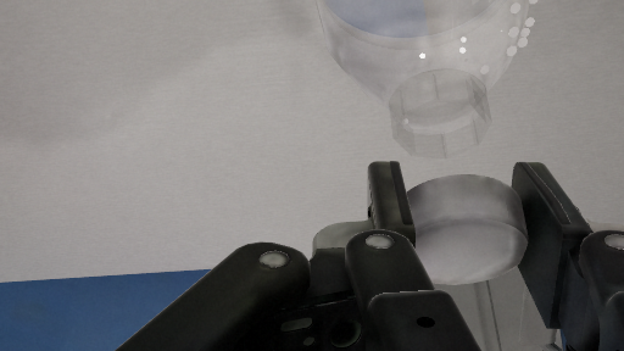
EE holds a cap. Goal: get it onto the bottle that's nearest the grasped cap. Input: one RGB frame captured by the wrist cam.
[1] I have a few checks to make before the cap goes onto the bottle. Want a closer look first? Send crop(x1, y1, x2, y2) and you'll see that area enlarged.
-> crop(310, 20, 570, 280)
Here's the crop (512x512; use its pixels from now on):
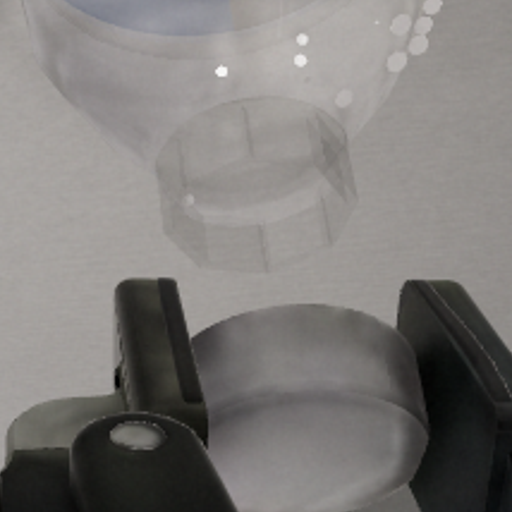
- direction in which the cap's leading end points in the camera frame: [0.01, -0.80, 0.60]

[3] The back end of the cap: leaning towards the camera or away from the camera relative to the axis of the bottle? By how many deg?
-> 1° towards

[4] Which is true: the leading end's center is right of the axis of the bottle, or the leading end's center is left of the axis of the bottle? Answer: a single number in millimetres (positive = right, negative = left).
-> 0
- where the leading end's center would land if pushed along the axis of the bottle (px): (264,229)

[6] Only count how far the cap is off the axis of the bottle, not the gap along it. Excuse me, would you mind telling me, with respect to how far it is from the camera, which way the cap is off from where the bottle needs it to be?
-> Too far from the camera

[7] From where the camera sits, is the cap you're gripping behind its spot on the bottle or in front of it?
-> Behind
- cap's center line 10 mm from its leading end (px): (296,447)
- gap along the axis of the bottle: 22 mm
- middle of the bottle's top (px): (260,217)
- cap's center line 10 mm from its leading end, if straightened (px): (298,448)
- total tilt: 2°
